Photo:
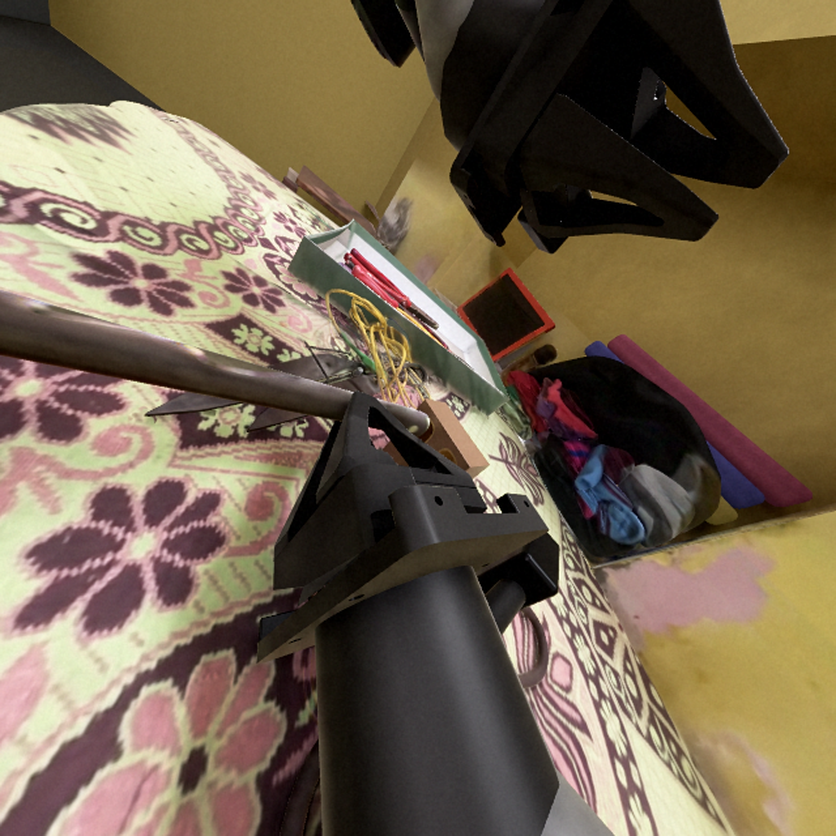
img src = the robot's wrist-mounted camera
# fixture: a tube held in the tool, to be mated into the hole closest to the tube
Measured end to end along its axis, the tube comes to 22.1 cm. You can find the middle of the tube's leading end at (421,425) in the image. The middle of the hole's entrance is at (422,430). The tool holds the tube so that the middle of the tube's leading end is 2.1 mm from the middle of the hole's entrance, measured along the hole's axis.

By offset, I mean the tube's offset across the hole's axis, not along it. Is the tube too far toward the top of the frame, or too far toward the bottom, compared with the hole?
Too far toward the top
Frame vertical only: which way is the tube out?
Toward the top
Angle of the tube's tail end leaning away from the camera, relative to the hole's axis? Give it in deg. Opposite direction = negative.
+3
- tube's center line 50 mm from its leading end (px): (366,411)
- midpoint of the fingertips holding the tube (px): (355,406)
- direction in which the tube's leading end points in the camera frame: [0.71, 0.19, 0.68]
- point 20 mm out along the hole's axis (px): (404,429)
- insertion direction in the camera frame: [0.68, 0.09, 0.73]
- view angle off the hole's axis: 42°
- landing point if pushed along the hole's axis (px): (423,425)
